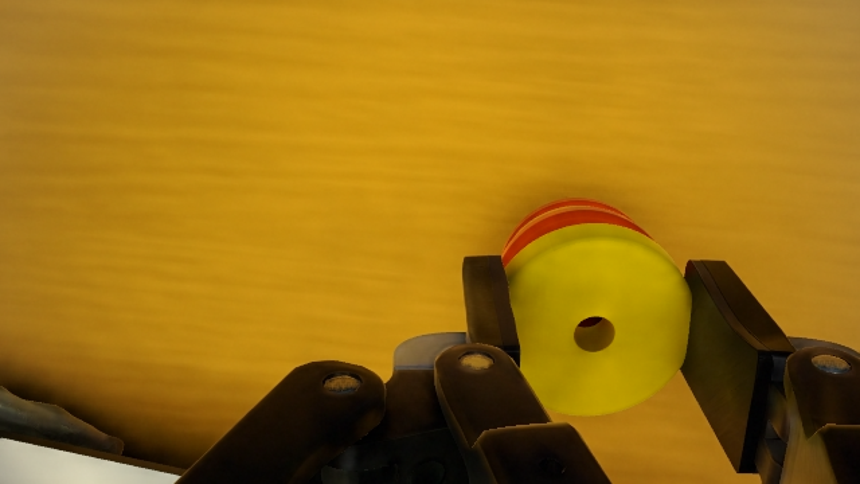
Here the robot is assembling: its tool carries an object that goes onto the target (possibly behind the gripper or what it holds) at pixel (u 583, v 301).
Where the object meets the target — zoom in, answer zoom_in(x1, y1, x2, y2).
zoom_in(430, 60, 820, 450)
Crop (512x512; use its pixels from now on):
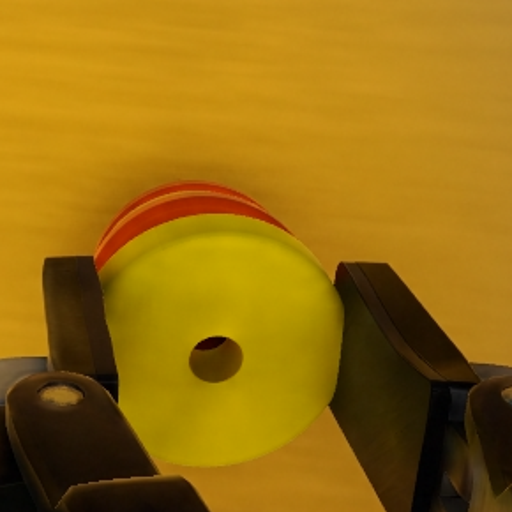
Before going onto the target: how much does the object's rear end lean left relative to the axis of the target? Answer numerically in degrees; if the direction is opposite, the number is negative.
-5
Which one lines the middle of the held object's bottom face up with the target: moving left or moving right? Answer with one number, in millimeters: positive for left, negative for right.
-0.7
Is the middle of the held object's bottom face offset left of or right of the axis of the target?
left
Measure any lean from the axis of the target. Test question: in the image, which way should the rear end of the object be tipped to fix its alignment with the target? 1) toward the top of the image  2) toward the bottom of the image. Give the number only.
1
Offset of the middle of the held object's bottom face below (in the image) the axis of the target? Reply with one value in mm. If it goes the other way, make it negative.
-1.4
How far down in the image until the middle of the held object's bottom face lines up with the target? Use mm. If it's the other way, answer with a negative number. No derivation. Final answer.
1.4
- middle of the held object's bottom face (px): (205, 327)
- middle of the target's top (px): (202, 316)
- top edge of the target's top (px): (205, 197)
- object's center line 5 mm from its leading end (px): (211, 344)
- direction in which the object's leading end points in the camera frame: [-0.01, -0.42, 0.91]
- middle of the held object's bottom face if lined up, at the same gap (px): (209, 336)
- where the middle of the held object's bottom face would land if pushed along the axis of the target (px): (198, 308)
